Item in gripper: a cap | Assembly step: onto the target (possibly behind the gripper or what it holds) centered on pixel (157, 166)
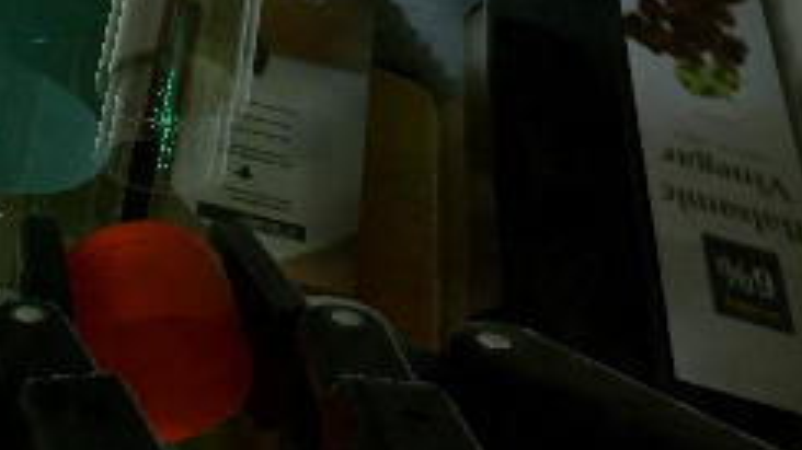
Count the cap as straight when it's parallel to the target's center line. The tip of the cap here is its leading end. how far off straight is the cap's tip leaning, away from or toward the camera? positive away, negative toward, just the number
+28°

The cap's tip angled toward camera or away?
away

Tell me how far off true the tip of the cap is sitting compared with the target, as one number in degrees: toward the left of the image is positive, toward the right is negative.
15°

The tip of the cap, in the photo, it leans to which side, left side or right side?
left

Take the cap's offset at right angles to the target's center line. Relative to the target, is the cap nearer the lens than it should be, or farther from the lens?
Nearer
